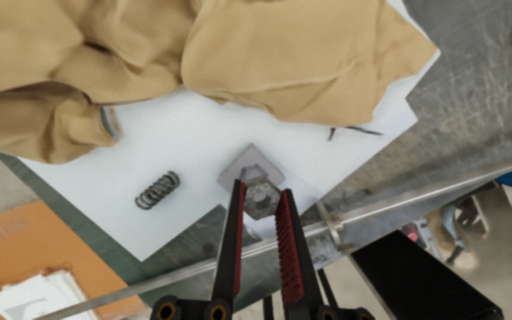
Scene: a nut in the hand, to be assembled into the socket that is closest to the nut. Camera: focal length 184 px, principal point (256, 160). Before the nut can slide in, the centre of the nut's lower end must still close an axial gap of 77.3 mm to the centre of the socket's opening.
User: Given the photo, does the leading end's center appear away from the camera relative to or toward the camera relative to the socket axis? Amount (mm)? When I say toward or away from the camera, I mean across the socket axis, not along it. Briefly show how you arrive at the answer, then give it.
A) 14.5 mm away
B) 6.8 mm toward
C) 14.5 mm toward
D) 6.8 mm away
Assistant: Leading end at (258, 193), socket at (253, 178)
Gap along the axis ≈ 77.3 mm
Pushed straight in, it lands at (255, 167)
Its miss has a component of 11.0 px toward the camera
Scale that way ≈ 0.76 px/mm
Offset = 11.0 / 0.76 = 14.5 mm
So: C

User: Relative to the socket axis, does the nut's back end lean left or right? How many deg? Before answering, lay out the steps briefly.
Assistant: Leading end at (258, 193)
10 mm back along its center line: (260, 198)
If it were straight, that would be at (259, 199)
The difference has a component of 1.3 px right
At about 1.29 px/mm, that's 1.3 / 1.29 = 1.0 mm
Its back end leans asin(1.0 / 10) = 6° that way, so its leading end points left
So: right, 6 degrees

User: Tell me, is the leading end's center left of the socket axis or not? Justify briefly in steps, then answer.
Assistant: Leading end at (258, 193), socket at (253, 178)
Gap along the axis ≈ 77.3 mm
Pushed straight in, it lands at (255, 167)
Its miss has a component of 3.2 px right
Scale that way ≈ 0.8 px/mm
Offset = 3.2 / 0.8 = 4.0 mm
So: no
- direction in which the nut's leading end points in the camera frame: [-0.14, -0.20, 0.97]
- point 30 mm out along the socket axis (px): (253, 188)
